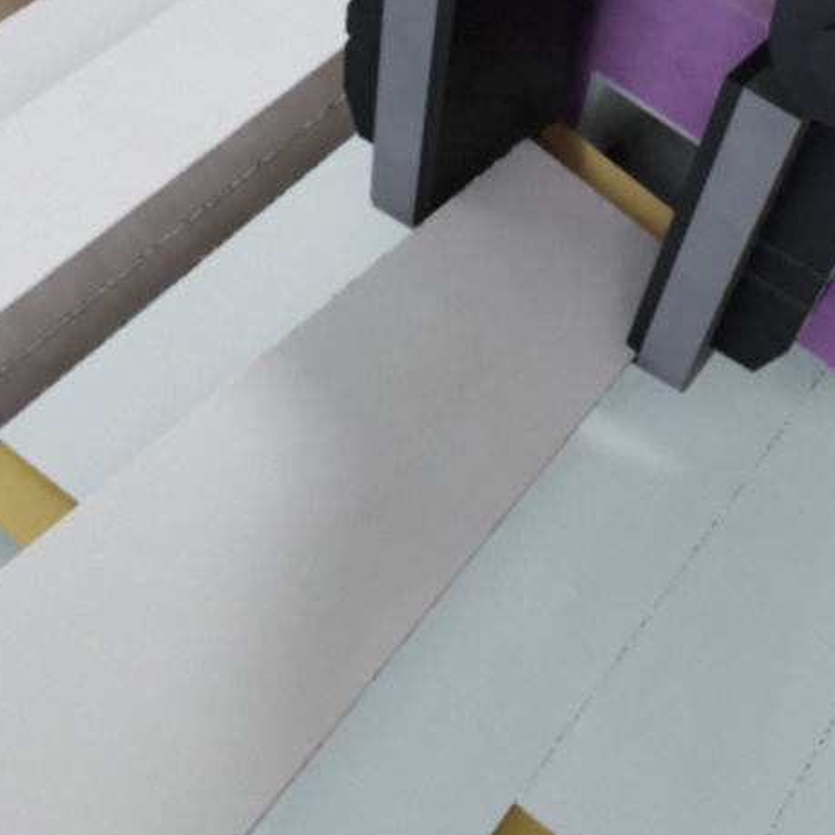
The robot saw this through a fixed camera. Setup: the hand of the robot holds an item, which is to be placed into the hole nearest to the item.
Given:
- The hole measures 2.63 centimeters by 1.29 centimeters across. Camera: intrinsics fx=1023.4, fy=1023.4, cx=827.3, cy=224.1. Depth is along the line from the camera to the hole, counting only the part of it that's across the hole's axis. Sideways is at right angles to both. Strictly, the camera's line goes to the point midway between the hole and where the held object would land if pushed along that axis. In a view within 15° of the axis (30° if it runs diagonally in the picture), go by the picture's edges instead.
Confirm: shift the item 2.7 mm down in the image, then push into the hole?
Not yet. Swing the item's rear end 6° up in the image, pivoting on its leading end. Turn it 12° counterclockwise, as seen from its rear end. Then make that move, and guide it straight in.
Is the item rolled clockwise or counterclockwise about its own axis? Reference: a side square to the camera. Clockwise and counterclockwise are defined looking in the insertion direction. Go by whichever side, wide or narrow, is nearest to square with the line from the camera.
Counterclockwise
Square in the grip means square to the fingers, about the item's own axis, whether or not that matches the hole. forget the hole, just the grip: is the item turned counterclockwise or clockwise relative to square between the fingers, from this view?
clockwise
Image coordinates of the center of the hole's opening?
[682, 187]
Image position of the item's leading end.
[632, 195]
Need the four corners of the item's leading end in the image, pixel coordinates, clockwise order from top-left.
[558, 116], [722, 247], [704, 270], [544, 143]
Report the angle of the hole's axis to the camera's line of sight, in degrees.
45°
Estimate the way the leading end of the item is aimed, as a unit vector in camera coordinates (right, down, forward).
[0.39, -0.56, 0.73]
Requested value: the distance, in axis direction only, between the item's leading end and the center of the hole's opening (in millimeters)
6.0 mm
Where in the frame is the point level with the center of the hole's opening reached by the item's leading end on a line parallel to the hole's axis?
[664, 171]
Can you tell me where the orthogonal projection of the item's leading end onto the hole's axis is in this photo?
[652, 211]
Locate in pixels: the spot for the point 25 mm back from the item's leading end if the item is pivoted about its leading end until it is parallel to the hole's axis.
[471, 317]
